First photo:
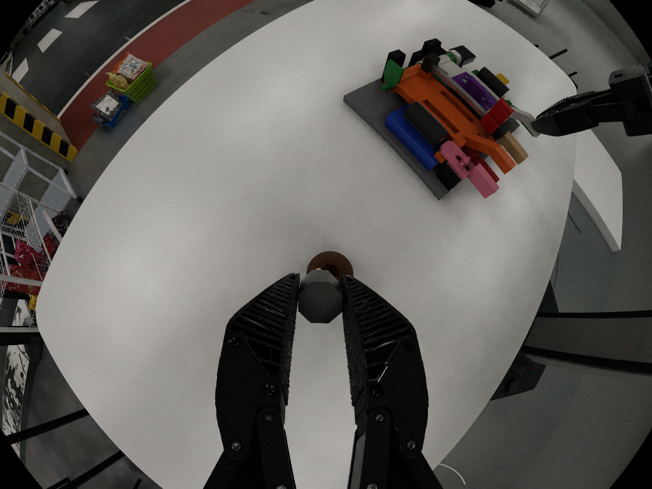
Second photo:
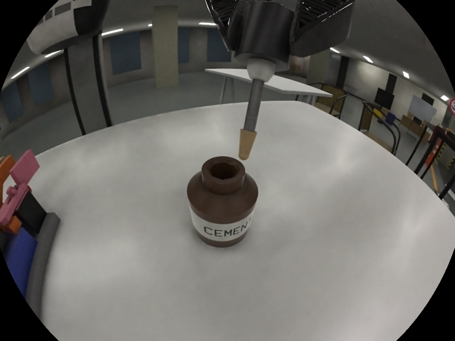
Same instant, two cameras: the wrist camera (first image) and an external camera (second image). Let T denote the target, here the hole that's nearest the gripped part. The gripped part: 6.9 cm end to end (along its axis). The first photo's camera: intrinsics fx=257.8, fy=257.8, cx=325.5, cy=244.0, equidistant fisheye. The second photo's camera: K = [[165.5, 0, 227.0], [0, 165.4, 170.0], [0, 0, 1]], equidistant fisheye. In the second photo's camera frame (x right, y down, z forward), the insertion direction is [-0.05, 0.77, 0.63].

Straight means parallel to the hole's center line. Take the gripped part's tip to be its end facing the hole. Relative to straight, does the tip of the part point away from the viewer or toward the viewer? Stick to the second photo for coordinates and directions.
toward
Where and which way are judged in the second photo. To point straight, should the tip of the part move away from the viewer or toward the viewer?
away
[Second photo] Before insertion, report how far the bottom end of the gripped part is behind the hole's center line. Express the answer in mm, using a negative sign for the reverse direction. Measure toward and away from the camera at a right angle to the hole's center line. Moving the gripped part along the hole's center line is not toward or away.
-5
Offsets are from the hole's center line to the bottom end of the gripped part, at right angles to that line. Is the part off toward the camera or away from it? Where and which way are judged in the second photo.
toward
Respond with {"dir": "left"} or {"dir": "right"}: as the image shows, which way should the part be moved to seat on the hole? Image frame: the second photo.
{"dir": "left"}
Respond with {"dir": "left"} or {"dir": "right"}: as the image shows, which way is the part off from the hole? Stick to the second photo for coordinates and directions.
{"dir": "right"}
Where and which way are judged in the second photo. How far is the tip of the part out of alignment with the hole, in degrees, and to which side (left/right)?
6 degrees, left
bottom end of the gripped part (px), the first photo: (318, 270)
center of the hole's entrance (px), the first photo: (330, 273)
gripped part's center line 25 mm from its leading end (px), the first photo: (319, 279)
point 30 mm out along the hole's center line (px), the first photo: (333, 269)
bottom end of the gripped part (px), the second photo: (242, 159)
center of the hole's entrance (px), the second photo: (223, 168)
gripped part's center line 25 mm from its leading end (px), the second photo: (254, 103)
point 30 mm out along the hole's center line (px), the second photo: (225, 110)
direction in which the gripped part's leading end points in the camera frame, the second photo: [-0.17, 0.91, 0.37]
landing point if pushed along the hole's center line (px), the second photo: (240, 175)
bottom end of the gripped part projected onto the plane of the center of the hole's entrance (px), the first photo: (318, 271)
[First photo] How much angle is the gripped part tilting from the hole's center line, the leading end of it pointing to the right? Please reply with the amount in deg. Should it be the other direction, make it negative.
-1
